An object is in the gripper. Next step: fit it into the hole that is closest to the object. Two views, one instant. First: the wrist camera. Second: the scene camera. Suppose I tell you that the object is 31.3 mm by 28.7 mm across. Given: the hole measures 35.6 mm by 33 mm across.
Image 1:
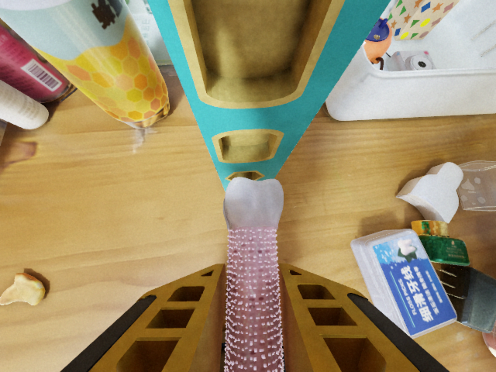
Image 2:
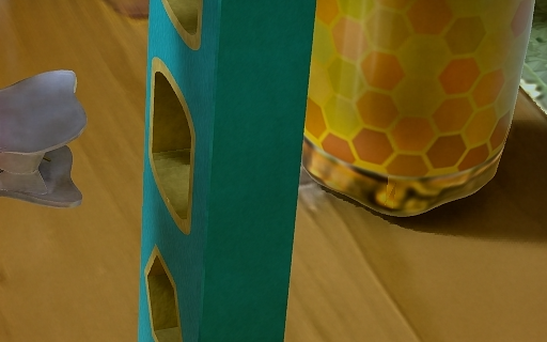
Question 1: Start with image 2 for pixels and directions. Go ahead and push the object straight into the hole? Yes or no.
No. Tilt the object's rear end 3 deg down in the image and 3 deg towards the camera, pivoting on its leading end. Turn it 8 deg counterclockwise, as seen from its rear end. Move the object 5.3 mm down in the image and 2.8 mm away from the camera. Then guide it straight in.
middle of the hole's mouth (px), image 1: (247, 149)
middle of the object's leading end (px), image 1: (250, 185)
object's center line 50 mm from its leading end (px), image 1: (251, 287)
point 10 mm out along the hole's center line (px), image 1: (248, 164)
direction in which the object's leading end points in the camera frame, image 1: [-0.01, -0.96, 0.27]
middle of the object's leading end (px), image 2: (79, 137)
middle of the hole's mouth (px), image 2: (170, 145)
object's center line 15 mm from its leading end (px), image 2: (22, 142)
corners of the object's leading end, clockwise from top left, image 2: (75, 64), (89, 121), (84, 210), (70, 153)
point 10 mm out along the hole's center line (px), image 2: (135, 150)
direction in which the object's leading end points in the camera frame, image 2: [0.96, -0.08, 0.26]
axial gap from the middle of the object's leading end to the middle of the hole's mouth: 25.2 mm
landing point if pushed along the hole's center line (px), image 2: (170, 125)
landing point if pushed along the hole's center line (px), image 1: (246, 144)

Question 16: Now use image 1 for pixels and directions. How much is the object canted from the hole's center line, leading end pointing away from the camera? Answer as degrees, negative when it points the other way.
+1

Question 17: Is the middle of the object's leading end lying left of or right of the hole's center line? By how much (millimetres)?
left, 0.2 mm
